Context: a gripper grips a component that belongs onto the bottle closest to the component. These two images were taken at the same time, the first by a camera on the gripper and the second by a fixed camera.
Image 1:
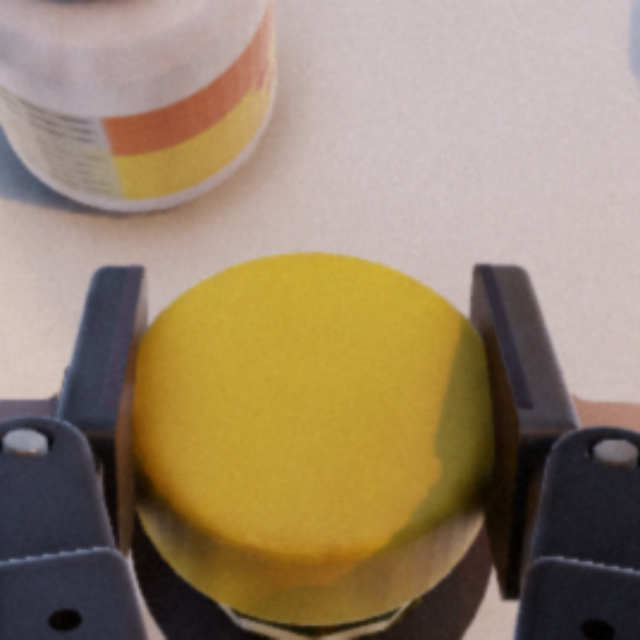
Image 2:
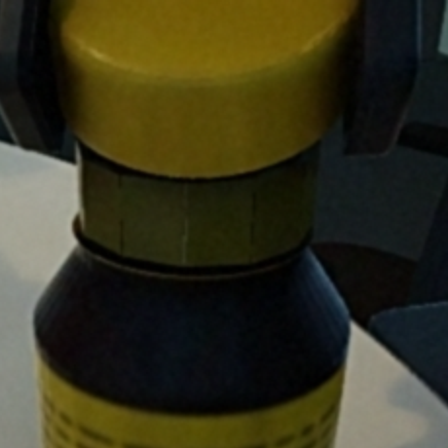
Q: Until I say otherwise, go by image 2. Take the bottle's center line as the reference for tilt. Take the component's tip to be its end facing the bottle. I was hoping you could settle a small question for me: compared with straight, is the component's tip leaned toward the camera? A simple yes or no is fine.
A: No
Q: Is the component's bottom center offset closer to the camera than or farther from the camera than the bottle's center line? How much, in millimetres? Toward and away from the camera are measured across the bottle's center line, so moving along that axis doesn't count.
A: Closer, 0.4 mm
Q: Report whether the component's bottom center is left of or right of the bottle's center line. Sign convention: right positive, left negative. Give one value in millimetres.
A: 0.7
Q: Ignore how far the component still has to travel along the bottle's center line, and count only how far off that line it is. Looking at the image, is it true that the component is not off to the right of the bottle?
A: No
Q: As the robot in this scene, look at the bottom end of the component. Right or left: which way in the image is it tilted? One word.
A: right
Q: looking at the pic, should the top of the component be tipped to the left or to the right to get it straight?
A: right
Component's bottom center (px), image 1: [309, 469]
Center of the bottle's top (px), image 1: [314, 485]
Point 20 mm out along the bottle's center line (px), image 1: [316, 451]
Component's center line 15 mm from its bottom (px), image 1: [312, 392]
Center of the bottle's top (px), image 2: [195, 138]
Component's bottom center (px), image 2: [202, 83]
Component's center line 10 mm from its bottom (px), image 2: [201, 22]
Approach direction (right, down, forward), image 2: [0.03, 0.86, 0.52]
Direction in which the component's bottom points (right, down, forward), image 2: [0.12, 0.59, 0.80]
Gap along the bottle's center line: 8.3 mm
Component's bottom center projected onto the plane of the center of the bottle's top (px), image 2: [199, 139]
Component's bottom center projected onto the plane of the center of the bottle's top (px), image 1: [308, 482]
